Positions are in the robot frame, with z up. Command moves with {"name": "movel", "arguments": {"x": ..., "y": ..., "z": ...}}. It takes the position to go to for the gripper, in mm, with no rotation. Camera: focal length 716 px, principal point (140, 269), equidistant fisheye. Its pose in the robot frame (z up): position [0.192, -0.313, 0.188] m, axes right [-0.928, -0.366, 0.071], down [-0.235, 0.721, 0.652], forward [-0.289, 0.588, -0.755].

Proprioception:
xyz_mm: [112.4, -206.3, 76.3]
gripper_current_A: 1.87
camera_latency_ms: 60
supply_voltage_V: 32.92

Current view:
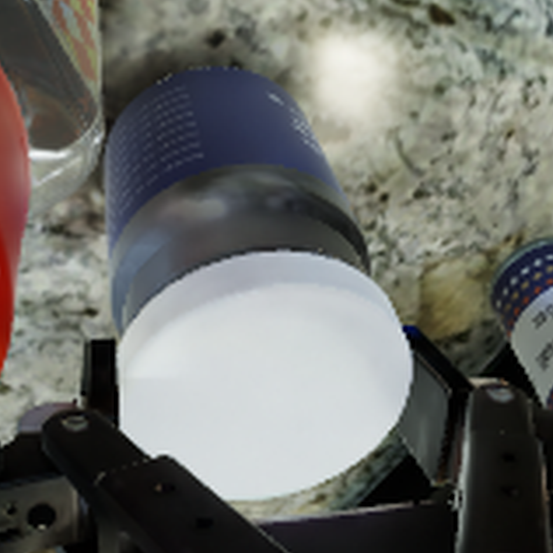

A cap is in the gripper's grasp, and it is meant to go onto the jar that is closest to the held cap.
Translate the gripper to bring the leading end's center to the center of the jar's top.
{"name": "movel", "arguments": {"x": 114.3, "y": -209.4, "z": 70.9}}
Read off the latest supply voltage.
32.92 V
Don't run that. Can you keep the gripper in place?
{"name": "movel", "arguments": {"x": 112.4, "y": -206.3, "z": 76.3}}
